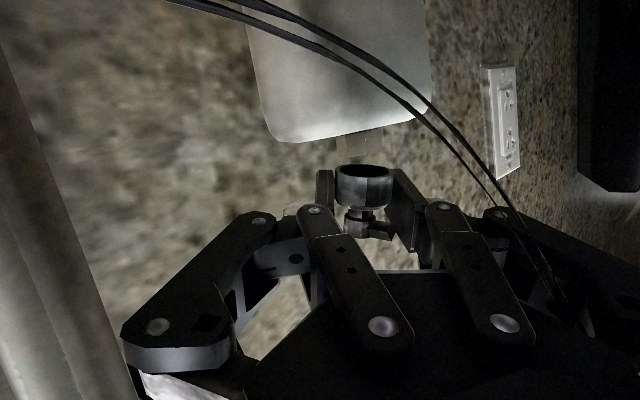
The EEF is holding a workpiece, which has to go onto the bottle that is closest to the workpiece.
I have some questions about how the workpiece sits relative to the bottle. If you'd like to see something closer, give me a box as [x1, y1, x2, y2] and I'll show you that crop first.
[280, 130, 430, 280]
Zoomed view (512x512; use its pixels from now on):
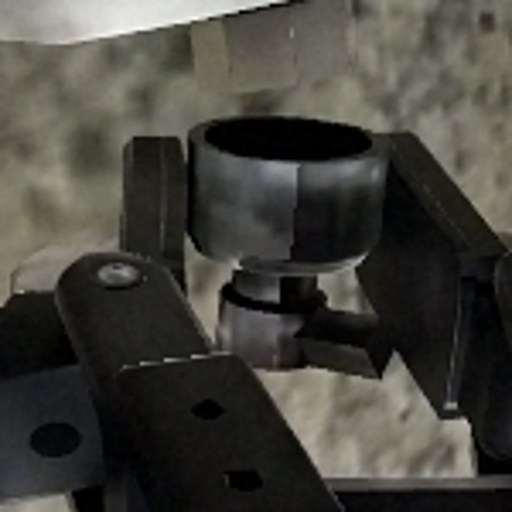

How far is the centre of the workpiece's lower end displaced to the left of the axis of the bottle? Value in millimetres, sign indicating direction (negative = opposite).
0

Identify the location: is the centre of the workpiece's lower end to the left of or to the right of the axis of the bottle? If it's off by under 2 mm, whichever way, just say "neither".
neither

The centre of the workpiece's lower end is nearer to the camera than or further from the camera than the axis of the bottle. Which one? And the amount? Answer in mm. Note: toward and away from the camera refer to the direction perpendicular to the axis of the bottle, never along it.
Hard to tell from this view: probably between 7 mm nearer and 9 mm further. I'd look again from closer, or from another side.

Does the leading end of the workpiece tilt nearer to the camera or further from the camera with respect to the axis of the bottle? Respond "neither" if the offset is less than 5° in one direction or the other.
Nearer

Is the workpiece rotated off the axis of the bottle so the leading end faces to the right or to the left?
Right

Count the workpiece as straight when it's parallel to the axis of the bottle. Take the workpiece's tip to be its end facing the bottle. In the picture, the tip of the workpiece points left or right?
right
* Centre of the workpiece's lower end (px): (287, 133)
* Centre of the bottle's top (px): (279, 78)
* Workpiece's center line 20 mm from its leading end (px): (274, 279)
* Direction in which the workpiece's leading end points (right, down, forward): [0.04, -0.93, -0.36]

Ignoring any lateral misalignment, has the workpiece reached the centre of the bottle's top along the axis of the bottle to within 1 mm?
No
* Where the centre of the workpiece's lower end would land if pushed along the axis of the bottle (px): (279, 74)
